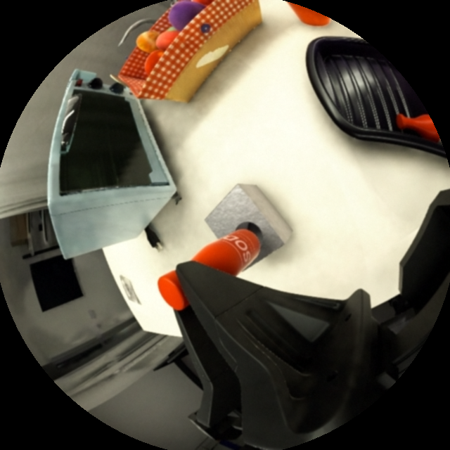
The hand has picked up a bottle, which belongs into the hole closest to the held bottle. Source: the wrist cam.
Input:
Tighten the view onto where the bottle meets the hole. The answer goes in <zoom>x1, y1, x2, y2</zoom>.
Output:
<zoom>160, 150, 340, 330</zoom>
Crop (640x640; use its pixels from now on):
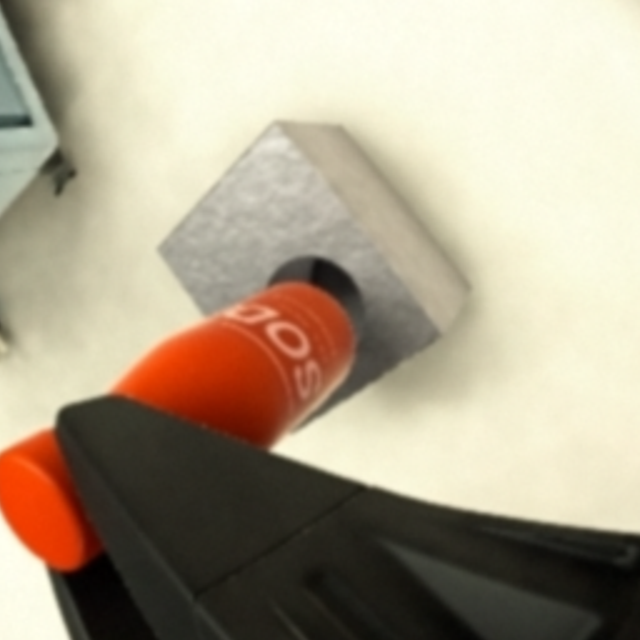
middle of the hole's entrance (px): (312, 310)
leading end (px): (302, 338)
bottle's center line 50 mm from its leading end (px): (173, 429)
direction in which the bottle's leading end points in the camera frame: [0.53, -0.20, 0.82]
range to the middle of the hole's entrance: 15.5 cm
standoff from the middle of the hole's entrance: 20 mm
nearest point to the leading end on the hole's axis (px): (278, 332)
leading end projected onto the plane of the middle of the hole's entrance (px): (334, 315)
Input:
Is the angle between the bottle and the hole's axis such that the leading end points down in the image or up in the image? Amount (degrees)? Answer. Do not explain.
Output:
0°
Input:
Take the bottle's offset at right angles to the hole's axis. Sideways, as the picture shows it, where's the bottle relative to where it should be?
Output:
Too far right
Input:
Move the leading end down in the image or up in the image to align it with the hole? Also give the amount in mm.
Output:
0 mm
